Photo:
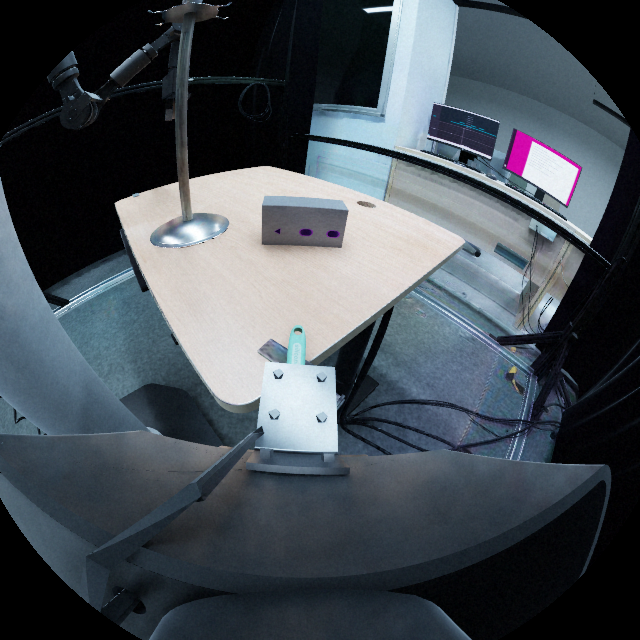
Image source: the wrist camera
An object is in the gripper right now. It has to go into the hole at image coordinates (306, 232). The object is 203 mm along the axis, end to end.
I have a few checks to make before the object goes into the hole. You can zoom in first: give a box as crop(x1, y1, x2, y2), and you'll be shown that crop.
crop(190, 170, 420, 400)
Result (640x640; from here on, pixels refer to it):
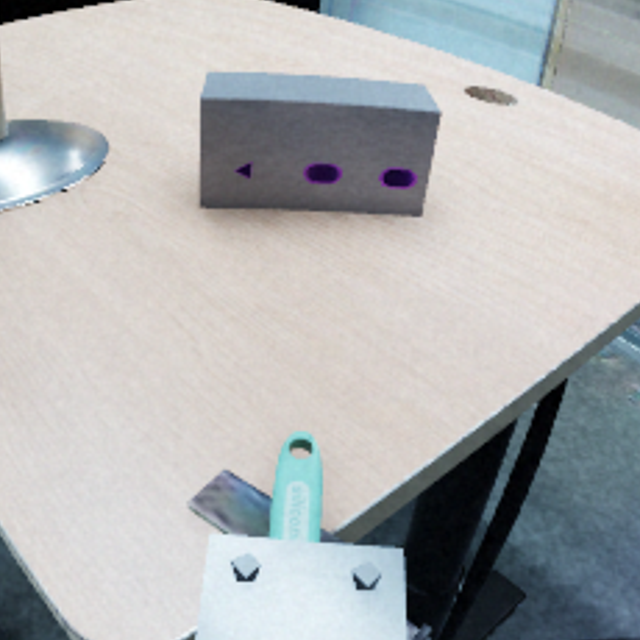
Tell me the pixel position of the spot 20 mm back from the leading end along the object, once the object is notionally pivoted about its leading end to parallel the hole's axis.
(305, 481)
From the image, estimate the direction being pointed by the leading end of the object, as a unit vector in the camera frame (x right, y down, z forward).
[0.01, -0.79, 0.61]
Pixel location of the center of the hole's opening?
(322, 173)
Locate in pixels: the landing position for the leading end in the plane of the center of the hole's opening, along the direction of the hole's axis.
(285, 181)
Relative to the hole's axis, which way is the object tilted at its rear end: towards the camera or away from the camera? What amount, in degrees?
Away, 8 deg
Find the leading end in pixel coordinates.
(301, 433)
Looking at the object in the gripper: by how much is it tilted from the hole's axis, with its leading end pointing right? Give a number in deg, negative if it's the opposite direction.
+7
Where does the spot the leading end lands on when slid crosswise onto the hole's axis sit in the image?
(364, 421)
